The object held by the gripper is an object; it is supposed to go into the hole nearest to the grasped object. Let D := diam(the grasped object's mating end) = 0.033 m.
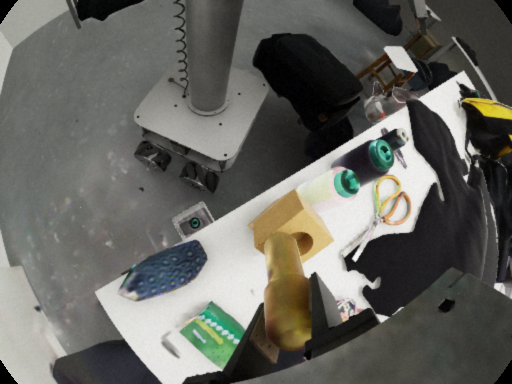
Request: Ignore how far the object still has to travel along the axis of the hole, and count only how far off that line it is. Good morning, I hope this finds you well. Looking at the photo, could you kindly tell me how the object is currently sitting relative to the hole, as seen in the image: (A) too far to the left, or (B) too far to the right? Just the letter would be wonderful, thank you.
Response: A

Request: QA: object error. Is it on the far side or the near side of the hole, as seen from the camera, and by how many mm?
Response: Near side, 10 mm

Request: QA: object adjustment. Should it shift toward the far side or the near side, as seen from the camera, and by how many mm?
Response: Far side, 10 mm

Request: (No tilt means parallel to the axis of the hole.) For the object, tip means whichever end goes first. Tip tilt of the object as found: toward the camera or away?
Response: As found, the tip is tilted 11° away from the camera.

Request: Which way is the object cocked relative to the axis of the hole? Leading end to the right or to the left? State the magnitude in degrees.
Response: 0°
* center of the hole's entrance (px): (297,245)
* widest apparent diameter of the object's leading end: 32 px
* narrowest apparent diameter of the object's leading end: 27 px
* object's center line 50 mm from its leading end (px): (285,275)
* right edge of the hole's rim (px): (313,240)
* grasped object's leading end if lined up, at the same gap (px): (298,248)
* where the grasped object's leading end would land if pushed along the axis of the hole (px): (279,242)
